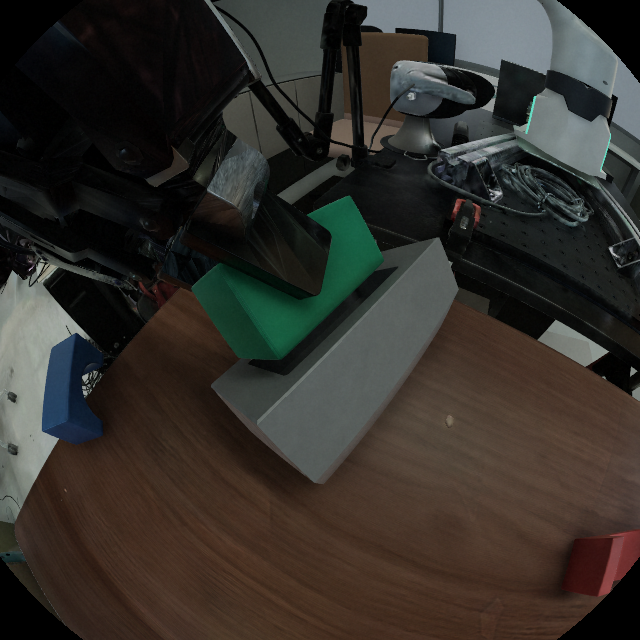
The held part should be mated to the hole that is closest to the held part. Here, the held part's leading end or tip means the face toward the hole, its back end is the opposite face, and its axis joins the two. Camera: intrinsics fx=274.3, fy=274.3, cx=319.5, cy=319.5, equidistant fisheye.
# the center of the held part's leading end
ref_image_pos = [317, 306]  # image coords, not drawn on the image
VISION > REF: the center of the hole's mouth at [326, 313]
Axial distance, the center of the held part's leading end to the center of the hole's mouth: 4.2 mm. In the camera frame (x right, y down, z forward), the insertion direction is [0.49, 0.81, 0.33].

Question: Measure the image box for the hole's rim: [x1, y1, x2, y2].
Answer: [247, 265, 399, 376]
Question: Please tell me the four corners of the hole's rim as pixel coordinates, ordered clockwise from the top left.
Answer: [247, 363], [349, 276], [399, 265], [286, 376]
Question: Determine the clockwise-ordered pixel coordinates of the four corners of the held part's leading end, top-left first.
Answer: [238, 359], [336, 275], [386, 260], [281, 362]
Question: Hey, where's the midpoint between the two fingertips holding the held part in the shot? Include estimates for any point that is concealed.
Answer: [287, 280]
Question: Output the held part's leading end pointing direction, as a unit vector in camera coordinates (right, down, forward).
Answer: [0.48, 0.82, 0.31]
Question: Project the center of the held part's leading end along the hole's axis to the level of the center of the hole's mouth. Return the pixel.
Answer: [322, 315]
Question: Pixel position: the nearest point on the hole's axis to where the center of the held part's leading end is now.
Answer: [320, 303]
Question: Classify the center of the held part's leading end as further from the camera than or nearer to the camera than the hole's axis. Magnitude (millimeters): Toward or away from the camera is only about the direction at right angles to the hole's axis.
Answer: 0.9 mm nearer
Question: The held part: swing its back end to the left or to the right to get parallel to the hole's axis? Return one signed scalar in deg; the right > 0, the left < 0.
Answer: -0.6
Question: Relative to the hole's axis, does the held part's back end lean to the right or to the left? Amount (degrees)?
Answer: 0.6° right
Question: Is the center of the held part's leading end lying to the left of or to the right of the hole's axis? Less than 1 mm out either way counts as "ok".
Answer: left
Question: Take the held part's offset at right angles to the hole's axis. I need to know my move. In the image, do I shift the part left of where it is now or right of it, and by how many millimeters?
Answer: Right of it, 1.5 mm
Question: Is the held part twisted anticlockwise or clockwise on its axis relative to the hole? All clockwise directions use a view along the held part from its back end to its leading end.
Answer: anticlockwise
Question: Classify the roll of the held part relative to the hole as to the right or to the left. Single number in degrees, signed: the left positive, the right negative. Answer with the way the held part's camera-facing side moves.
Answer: -6.1
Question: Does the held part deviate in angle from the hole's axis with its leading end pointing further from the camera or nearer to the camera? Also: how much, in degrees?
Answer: 1.3° nearer
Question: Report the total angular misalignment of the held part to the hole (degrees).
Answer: 1.4
